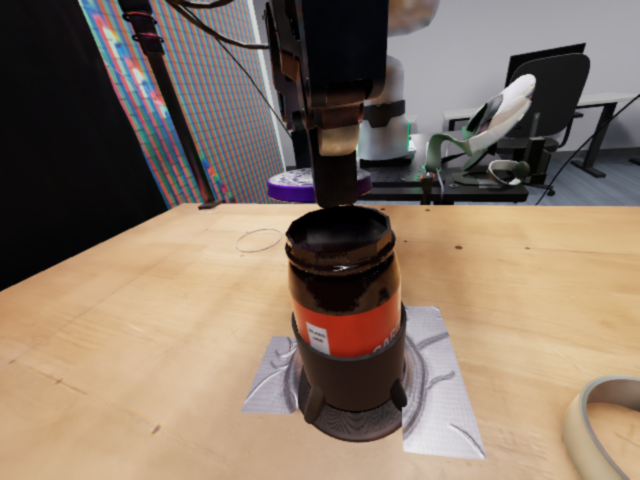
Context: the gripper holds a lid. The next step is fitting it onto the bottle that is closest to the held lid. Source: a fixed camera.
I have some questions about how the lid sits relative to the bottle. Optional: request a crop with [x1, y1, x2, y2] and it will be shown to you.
[230, 80, 440, 290]
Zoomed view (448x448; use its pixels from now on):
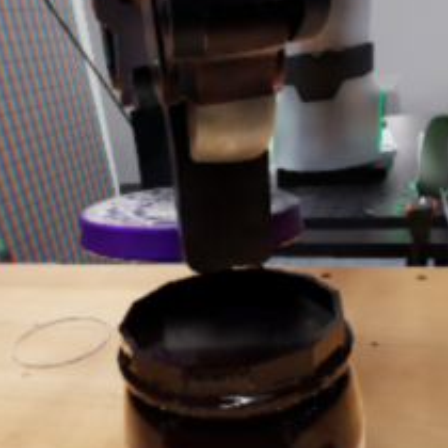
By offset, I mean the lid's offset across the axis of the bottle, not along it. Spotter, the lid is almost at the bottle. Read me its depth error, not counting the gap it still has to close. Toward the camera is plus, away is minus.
-27.8 mm
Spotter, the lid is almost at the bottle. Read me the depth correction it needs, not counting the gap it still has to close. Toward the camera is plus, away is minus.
+27.8 mm
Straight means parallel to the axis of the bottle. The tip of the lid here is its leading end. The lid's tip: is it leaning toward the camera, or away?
toward
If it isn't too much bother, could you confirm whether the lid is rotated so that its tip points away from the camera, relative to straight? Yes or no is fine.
No
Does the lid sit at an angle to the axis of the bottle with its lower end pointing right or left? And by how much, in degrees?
4° left
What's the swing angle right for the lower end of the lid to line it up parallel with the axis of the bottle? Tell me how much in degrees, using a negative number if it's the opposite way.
4
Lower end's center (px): [191, 232]
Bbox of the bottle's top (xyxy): [119, 266, 344, 369]
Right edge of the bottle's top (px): [341, 294]
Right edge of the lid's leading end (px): [302, 225]
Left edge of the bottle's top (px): [118, 323]
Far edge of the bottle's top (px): [221, 268]
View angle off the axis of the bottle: 64°
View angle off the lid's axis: 78°
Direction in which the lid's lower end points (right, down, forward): [0.06, 0.91, 0.40]
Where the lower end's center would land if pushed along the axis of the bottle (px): [197, 274]
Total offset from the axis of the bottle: 28.9 mm
